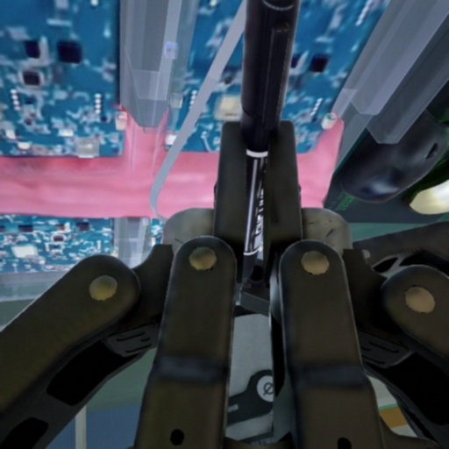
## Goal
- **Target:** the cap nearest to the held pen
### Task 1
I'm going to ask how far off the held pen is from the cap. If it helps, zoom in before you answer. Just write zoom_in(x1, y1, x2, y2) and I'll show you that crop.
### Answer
zoom_in(180, 220, 280, 320)
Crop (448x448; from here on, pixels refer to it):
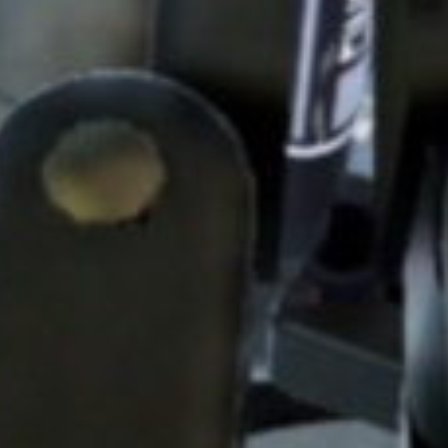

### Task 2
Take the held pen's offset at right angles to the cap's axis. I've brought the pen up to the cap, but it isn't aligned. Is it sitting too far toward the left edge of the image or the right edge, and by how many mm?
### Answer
The left edge, 5.8 mm

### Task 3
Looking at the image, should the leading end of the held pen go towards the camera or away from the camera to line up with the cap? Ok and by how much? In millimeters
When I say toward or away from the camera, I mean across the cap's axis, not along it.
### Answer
6.2 mm away

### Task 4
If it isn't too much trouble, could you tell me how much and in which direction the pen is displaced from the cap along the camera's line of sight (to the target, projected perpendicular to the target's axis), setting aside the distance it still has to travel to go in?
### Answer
6.2 mm toward the camera
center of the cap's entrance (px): (342, 237)
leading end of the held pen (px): (281, 284)
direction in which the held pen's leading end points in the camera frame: [0.00, 0.51, 0.86]
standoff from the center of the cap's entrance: 0.2 mm
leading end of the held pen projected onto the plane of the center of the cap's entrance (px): (281, 285)
